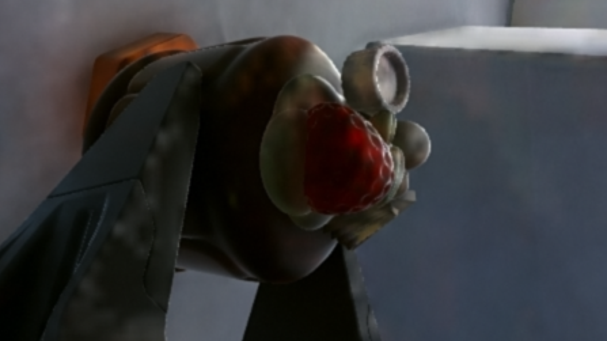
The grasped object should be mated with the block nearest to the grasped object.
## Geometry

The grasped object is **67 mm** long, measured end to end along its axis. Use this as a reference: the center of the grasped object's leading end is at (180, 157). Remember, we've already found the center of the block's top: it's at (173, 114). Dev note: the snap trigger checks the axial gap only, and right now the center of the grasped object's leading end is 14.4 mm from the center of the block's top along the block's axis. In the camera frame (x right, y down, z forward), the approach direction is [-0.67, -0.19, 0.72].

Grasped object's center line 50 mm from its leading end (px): (332, 155)
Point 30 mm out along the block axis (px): (239, 132)
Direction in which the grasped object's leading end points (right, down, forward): [-0.69, 0.06, 0.72]
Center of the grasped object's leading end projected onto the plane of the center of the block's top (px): (151, 146)
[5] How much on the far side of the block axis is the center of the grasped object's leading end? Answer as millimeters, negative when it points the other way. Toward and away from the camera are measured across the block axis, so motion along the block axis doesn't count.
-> -4.1
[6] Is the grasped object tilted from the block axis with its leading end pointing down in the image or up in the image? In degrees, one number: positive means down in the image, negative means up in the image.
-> 14.2
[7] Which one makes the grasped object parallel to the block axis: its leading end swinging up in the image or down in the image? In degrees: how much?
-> Up, 14.2 degrees
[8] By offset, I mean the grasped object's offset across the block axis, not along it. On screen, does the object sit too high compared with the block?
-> No
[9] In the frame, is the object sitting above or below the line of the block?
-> Below
